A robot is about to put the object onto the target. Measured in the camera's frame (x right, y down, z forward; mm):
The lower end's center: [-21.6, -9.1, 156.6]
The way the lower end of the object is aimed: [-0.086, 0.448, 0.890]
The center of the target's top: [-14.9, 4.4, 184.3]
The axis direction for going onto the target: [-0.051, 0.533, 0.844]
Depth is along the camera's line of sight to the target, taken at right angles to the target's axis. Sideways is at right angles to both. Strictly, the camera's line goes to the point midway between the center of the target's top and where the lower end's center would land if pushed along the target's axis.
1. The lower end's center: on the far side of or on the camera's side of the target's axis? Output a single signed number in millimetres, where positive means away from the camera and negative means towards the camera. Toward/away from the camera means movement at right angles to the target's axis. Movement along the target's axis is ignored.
-2.3

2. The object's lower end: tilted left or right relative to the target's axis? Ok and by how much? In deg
1° left

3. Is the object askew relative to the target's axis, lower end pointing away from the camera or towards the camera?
away

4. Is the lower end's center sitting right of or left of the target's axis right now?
left
